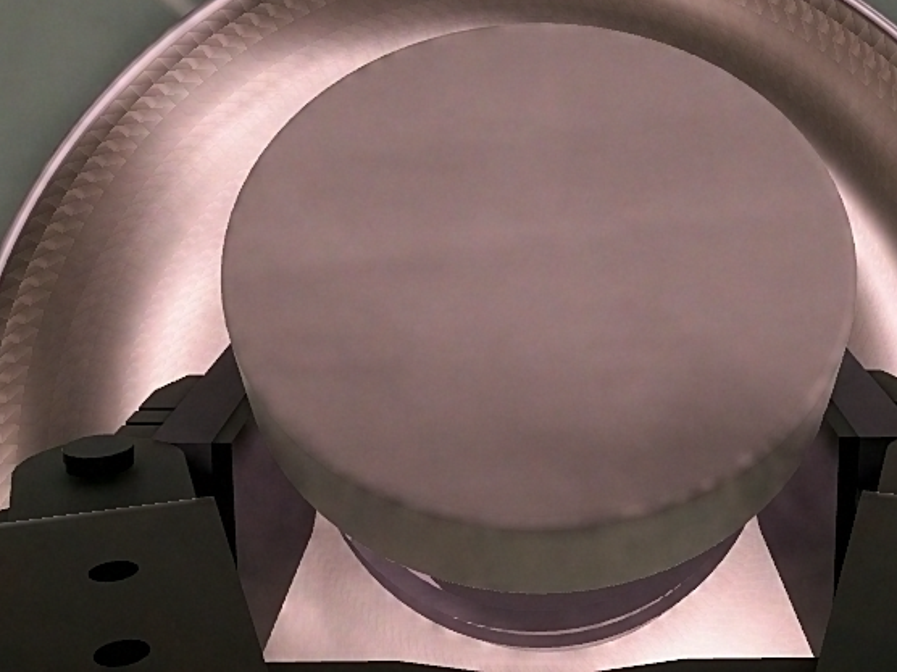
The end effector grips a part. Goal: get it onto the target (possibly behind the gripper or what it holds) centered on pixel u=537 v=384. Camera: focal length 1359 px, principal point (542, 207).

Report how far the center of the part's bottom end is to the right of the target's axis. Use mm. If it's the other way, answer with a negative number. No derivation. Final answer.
0.4
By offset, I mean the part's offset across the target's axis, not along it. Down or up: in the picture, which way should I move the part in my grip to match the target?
down
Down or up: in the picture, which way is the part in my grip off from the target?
up
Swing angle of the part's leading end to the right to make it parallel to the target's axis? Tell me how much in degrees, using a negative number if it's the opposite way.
1
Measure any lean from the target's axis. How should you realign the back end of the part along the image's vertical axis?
Tilt it down
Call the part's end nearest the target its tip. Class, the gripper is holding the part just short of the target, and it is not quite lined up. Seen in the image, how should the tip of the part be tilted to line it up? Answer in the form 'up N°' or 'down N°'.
up 20°
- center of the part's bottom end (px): (539, 315)
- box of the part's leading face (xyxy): [244, 103, 833, 594]
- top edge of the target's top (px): (537, 162)
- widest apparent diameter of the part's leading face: 592 px
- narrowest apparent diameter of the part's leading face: 489 px
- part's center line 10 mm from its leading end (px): (539, 246)
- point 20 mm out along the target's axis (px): (531, 332)
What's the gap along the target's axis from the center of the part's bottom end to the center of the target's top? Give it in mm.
Unclear from nearly end-on: roughly 2 to 16 mm. A look from the side would help.
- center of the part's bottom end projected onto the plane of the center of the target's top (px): (541, 340)
